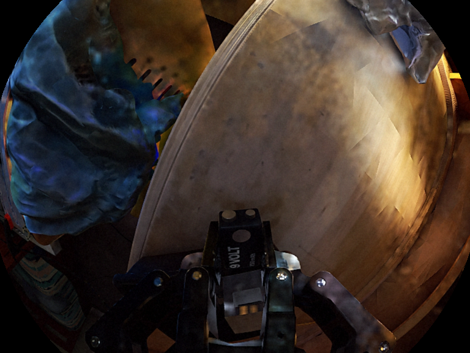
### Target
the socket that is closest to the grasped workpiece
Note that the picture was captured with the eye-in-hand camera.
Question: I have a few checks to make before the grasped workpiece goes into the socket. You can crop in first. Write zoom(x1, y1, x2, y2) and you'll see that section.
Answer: zoom(150, 150, 330, 330)
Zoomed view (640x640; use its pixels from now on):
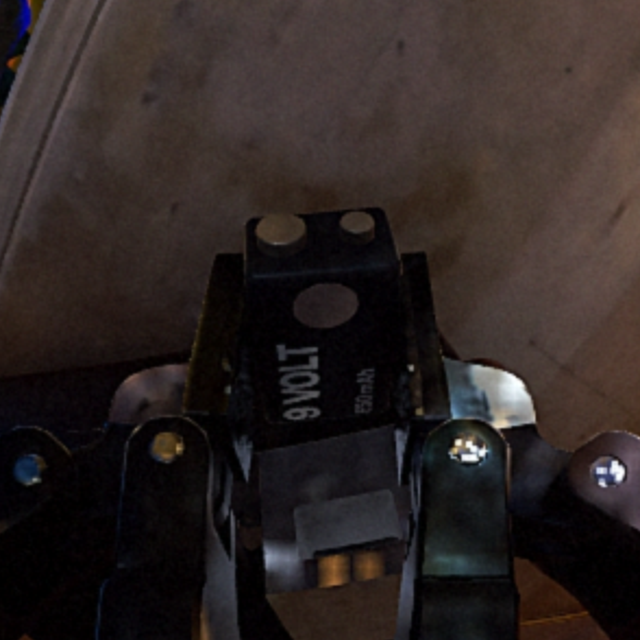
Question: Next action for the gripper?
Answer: Swing the grasped workpiece's back end 6 deg left and 9 deg away from the camera, pivoting on its leading end. Move the grasped workpiece 2.9 mm left and 6.1 mm toward the camera. Then guide it straight in.
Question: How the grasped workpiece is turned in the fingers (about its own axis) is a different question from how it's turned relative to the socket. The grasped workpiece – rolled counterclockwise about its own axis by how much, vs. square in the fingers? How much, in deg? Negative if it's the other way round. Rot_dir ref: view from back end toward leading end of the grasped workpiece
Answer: +7
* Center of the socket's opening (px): [346, 524]
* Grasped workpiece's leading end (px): [324, 390]
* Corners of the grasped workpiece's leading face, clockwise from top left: [263, 366], [376, 355], [389, 415], [266, 427]
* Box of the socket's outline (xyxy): [293, 488, 403, 560]
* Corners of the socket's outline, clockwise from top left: [293, 506], [390, 488], [403, 541], [298, 560]
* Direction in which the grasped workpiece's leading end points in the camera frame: [0.04, 0.89, 0.45]
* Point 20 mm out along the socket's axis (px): [335, 485]
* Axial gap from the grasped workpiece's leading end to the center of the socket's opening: 48.7 mm
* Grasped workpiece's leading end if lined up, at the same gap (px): [316, 413]
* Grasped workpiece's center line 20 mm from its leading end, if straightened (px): [308, 324]
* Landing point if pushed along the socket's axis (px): [352, 504]
